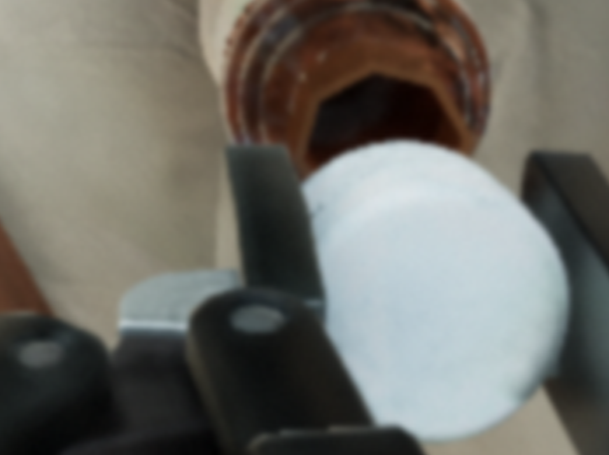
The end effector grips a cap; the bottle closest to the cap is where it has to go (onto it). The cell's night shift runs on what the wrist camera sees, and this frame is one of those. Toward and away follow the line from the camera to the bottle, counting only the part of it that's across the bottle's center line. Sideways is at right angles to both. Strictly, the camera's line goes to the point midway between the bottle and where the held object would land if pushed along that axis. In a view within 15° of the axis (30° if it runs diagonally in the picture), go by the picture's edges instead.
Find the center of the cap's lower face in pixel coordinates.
(397,267)

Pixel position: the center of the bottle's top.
(382,148)

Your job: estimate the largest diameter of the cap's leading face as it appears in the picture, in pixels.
259 px

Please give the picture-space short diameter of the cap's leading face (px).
249 px

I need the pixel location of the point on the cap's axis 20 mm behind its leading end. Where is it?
(437,321)

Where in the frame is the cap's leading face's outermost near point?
(347,150)

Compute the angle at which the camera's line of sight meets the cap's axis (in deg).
19 degrees

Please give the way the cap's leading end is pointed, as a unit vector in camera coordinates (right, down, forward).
[0.01, -0.12, 0.99]

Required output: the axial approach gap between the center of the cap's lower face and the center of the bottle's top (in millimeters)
35.9 mm

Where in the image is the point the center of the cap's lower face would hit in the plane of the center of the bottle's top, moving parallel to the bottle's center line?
(363,180)

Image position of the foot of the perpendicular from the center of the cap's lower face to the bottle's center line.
(419,229)

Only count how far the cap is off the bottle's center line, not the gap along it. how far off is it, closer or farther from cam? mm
farther, 3.3 mm

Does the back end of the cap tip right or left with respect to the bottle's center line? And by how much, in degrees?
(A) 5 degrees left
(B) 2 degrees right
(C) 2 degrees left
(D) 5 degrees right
D

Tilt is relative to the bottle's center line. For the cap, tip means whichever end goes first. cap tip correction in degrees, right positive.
5
